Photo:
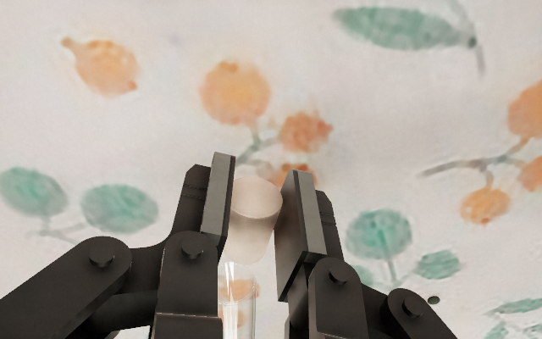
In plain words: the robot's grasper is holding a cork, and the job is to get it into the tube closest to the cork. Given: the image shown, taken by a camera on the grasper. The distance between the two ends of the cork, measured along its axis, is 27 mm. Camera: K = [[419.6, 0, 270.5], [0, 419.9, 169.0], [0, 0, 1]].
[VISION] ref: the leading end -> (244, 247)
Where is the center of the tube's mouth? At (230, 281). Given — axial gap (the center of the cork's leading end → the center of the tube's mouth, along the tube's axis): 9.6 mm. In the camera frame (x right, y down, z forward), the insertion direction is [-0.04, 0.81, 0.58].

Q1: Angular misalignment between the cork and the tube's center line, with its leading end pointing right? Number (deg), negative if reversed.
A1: -6

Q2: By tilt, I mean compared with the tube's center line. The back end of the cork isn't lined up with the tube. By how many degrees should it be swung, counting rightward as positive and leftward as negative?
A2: -6°

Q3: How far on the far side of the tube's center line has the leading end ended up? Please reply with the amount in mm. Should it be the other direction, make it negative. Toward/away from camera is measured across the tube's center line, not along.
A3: 7.4

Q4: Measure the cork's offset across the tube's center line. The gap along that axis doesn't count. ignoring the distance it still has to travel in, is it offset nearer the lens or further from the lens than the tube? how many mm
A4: further from the lens, 7.4 mm

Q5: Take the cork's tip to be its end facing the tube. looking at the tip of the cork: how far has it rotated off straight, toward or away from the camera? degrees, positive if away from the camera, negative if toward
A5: +6°

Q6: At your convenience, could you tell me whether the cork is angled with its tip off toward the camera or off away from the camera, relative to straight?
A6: Away

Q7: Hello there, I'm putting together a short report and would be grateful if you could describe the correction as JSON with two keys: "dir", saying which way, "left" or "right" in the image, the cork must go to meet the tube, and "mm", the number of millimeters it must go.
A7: {"dir": "left", "mm": 5.1}

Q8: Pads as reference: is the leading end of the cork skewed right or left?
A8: Right

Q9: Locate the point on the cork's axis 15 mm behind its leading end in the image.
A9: (249, 220)

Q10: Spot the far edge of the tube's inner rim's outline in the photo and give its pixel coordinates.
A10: (230, 263)

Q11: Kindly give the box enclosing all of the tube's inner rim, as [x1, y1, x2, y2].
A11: [206, 263, 253, 301]

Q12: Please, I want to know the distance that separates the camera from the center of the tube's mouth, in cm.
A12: 15.9 cm

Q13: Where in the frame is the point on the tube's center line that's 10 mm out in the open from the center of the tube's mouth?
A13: (229, 262)

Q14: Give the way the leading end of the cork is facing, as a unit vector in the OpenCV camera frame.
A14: [-0.16, 0.74, 0.65]

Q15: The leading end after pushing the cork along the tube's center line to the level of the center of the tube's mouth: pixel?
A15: (243, 265)
